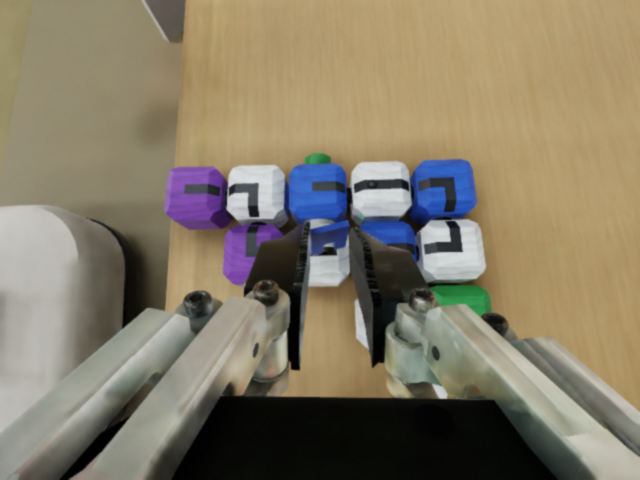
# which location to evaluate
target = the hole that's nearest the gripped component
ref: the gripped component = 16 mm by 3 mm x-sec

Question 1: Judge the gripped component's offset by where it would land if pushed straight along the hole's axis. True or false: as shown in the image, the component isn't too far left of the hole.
True
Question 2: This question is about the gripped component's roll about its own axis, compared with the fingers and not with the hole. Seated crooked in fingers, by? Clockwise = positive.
-17.6°
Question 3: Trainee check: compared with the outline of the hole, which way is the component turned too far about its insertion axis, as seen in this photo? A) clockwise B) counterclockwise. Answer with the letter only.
B
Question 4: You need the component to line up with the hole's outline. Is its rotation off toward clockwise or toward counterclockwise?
It's off toward counterclockwise.
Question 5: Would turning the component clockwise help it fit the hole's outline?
Yes.
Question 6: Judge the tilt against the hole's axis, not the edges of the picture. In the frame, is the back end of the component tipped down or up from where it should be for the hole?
up
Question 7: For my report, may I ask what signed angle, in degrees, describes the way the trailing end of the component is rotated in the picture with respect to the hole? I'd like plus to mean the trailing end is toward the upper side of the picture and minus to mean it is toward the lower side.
+13.3°
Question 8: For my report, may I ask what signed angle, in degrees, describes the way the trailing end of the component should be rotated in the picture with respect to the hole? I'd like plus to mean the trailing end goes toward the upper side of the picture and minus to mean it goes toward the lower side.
-13.3°
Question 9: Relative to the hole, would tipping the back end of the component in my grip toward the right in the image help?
No
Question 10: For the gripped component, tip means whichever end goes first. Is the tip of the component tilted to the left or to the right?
The tip is tilted to the left.
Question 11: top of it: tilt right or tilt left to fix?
left
